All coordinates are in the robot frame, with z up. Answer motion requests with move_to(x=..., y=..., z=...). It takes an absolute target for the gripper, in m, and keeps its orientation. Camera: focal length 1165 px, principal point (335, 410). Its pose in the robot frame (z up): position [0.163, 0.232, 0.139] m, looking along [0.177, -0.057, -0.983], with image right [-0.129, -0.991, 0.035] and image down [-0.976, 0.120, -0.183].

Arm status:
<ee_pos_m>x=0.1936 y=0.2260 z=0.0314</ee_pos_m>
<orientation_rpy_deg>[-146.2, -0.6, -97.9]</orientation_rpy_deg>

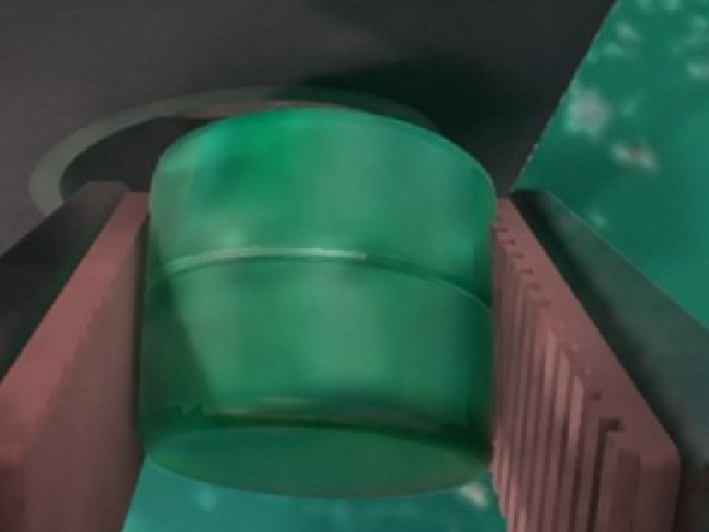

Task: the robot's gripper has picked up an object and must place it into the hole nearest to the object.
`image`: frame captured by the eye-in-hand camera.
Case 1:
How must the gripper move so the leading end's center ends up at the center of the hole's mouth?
move_to(x=0.2008, y=0.2336, z=0.0174)

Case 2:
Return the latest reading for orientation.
[-146.2, -0.6, -97.9]

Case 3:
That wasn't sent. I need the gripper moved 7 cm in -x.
move_to(x=0.1236, y=0.2260, z=0.0314)
